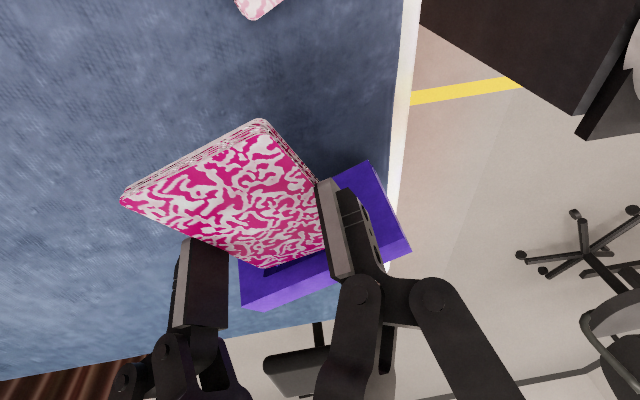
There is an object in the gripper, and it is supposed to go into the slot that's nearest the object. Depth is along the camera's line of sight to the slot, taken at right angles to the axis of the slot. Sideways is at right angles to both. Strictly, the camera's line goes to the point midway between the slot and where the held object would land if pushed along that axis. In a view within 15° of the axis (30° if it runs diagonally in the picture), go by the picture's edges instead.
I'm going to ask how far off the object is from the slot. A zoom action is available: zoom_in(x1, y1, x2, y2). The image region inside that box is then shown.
zoom_in(80, 50, 430, 400)
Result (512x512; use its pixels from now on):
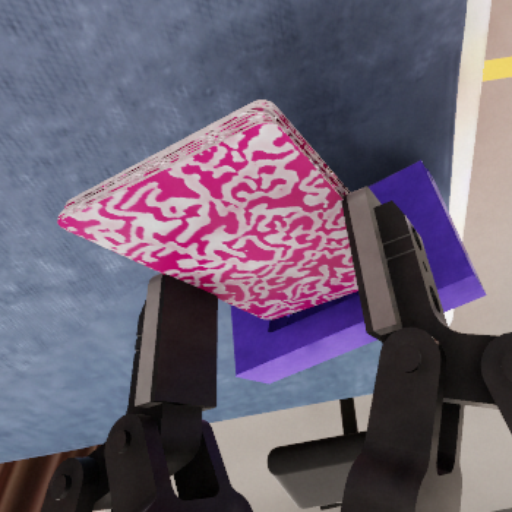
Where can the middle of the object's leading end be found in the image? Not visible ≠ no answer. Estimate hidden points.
(337, 292)
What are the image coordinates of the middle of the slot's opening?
(336, 292)
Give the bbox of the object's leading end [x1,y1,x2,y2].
[275, 261, 408, 321]
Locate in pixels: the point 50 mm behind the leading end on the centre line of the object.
(258, 239)
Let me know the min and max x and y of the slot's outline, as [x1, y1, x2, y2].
[268, 251, 412, 329]
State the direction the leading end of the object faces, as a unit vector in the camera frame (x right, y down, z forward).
[0.42, 0.44, 0.79]
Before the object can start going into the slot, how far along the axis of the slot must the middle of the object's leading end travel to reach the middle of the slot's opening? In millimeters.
4 mm
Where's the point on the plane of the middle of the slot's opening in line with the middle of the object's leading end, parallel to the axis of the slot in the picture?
(342, 295)
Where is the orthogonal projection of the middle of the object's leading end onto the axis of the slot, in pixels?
(332, 288)
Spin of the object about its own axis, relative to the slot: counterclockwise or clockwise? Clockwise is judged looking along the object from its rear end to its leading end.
clockwise
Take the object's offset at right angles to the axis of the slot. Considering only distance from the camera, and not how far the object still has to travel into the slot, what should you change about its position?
Move it farther from the camera
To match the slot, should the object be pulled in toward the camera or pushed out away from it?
Pushed out
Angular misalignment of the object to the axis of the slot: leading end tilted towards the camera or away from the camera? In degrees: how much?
away, 1°
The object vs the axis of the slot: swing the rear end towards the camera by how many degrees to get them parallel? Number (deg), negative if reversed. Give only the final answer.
-1
